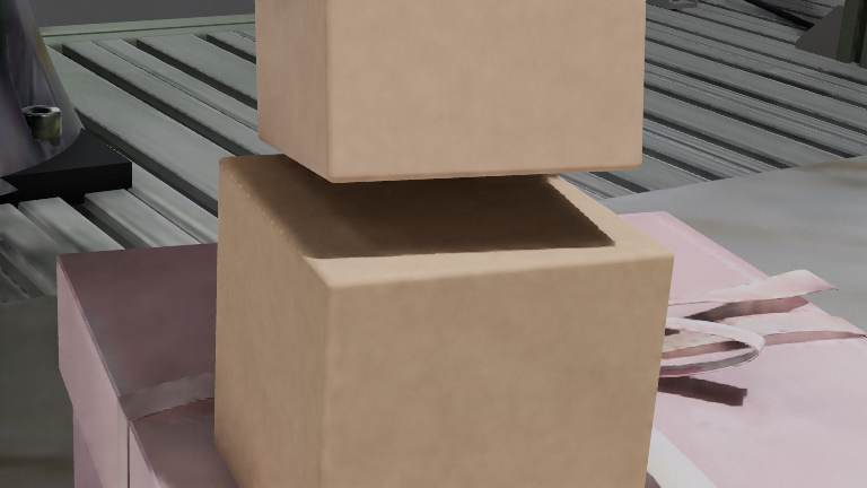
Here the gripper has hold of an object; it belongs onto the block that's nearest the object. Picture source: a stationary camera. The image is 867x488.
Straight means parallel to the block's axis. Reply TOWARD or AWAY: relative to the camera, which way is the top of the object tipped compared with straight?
AWAY
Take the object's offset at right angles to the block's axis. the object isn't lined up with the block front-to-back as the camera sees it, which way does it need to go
forward, toward the camera
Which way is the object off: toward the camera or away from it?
Away from the camera, 0.8 mm.
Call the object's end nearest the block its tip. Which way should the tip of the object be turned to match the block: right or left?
Left
